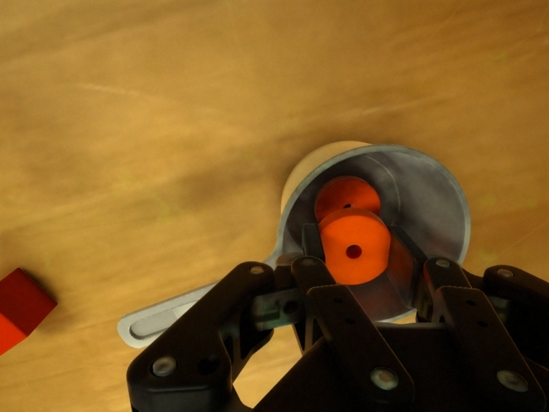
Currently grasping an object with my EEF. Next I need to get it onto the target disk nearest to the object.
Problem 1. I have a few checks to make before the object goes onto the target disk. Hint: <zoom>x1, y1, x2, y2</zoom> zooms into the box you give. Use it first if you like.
<zoom>270, 150, 410, 290</zoom>
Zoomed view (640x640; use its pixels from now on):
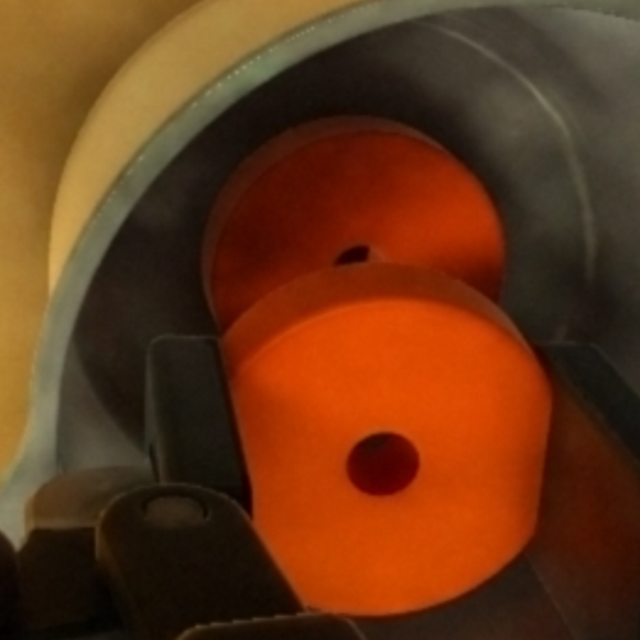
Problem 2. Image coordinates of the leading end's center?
[363, 418]
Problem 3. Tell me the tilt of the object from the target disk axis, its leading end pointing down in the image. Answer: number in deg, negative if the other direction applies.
-4
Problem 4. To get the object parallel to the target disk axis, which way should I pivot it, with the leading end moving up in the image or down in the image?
Down
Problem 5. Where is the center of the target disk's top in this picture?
[360, 277]
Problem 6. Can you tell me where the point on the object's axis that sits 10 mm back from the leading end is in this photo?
[381, 465]
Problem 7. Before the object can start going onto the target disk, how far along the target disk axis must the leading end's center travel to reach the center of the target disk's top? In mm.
30 mm
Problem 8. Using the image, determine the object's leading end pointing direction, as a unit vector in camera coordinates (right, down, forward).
[0.02, -0.37, 0.93]
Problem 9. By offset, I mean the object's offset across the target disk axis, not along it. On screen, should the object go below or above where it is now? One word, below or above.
above
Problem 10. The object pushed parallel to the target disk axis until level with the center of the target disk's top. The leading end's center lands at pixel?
[302, 320]
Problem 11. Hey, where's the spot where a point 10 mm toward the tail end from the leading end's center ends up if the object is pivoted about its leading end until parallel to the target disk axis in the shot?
[388, 458]
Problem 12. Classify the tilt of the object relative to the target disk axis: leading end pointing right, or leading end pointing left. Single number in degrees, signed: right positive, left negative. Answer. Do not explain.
4
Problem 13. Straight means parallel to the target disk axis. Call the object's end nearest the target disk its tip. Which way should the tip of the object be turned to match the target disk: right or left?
Left
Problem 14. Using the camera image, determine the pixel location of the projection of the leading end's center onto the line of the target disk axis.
[432, 369]
